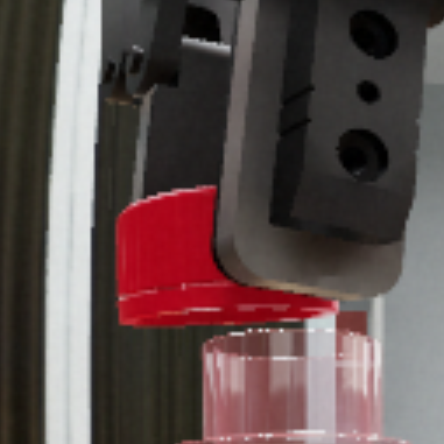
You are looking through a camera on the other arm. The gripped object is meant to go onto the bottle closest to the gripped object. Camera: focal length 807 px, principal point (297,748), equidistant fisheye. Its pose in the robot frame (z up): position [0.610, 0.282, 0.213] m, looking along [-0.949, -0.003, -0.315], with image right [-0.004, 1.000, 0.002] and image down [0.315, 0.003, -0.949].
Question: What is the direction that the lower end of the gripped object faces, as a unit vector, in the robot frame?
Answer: [-0.14, 0.03, -0.99]
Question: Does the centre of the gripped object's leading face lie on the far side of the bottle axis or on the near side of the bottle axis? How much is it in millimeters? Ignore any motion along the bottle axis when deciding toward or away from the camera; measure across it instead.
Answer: Unclear from this view: probably between 9 mm to the near side and 3 mm to the far side. I'd look again from closer, or from another side.
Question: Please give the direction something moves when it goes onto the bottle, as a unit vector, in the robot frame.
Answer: [0.00, 0.00, -1.00]
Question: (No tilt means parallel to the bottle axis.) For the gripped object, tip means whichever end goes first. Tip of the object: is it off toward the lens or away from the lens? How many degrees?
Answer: Away from the lens, 8°
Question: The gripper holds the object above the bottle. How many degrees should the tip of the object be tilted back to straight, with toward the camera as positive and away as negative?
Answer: +8°
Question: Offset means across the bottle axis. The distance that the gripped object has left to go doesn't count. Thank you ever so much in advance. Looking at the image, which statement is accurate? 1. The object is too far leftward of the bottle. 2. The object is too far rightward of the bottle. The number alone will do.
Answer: 1
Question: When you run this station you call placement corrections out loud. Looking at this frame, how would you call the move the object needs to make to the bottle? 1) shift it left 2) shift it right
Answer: 2
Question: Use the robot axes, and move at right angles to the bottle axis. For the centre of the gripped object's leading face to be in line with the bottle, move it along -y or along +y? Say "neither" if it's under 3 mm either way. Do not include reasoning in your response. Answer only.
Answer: +y
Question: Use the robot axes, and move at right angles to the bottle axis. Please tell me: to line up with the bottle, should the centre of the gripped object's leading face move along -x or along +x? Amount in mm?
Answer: Hard to tell from this view: somewhere between 7 mm -x and 6 mm +x. I'd look again from closer, or from another side.
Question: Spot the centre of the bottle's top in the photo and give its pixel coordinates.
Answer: (291,343)
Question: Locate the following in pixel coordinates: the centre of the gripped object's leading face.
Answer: (229,316)
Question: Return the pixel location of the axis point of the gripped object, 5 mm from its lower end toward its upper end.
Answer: (227,281)
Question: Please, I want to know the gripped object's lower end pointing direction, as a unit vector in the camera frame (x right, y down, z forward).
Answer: [0.02, 0.90, 0.44]
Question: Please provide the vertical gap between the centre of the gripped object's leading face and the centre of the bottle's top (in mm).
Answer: 3 mm
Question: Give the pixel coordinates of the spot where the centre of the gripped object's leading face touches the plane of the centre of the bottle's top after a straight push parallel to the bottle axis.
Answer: (228,339)
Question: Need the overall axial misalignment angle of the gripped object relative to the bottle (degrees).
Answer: 8 degrees
